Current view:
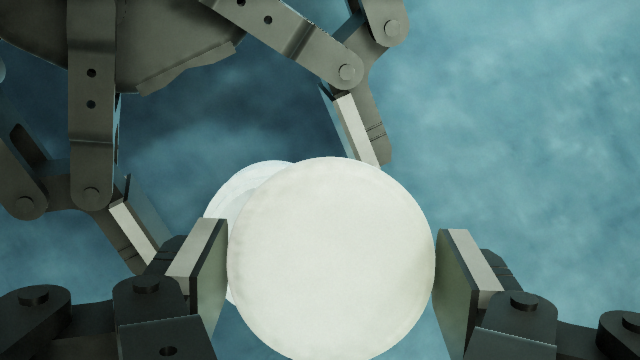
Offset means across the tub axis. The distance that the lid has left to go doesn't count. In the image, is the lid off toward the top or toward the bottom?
Top
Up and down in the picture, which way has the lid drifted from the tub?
Up
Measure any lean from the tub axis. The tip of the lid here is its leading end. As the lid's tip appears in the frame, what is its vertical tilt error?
Tip tilted down
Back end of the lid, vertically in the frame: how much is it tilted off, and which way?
4°, up
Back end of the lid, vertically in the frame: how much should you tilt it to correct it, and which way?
4°, down
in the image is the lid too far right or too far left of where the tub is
too far right
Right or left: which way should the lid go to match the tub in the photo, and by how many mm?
Left, 14.9 mm
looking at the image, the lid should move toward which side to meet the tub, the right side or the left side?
the left side
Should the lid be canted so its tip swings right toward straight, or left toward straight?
Left
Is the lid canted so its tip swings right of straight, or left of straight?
Right
